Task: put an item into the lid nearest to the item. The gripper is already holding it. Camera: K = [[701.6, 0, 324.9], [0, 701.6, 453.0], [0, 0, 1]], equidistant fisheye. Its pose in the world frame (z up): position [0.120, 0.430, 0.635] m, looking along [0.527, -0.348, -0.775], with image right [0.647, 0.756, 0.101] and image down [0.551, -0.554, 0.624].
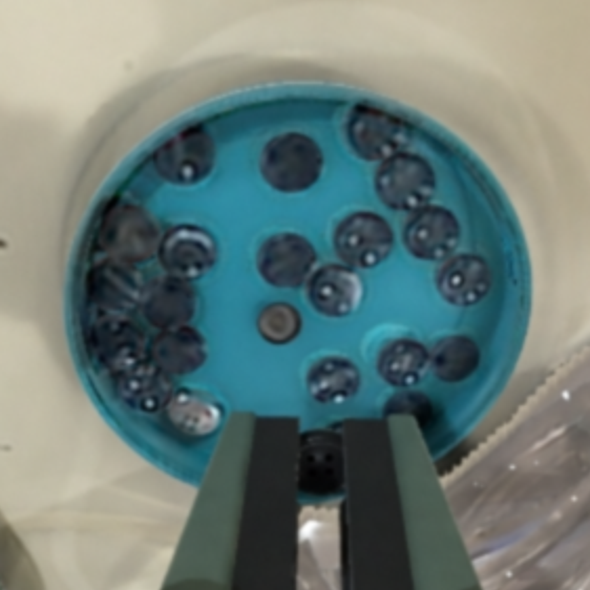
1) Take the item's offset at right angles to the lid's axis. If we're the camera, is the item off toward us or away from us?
away from us
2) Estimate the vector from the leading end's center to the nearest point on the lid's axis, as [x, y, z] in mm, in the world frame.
[-5.3, 4.0, 0.0]
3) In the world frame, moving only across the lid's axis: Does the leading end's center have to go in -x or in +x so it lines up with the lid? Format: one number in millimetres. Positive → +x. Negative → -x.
-5.3
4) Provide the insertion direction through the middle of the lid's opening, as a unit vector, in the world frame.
[0.00, 0.00, -1.00]
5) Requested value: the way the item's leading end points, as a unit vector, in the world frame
[0.12, 0.02, -0.99]
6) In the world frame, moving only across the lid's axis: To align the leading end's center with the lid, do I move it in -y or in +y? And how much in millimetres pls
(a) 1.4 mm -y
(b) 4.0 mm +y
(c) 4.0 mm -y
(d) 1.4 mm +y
b
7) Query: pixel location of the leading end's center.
[320, 457]
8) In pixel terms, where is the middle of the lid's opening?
[302, 328]
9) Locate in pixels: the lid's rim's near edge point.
[267, 97]
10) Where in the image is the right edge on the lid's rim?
[526, 298]
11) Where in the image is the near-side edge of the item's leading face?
[315, 425]
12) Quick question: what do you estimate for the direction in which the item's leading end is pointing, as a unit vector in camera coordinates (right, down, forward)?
[0.00, -0.56, 0.83]
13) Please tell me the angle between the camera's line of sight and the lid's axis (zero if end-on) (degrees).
29 degrees
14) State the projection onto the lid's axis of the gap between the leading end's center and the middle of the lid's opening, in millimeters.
35.4 mm
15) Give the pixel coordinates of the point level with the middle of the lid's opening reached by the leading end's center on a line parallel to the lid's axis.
[305, 354]
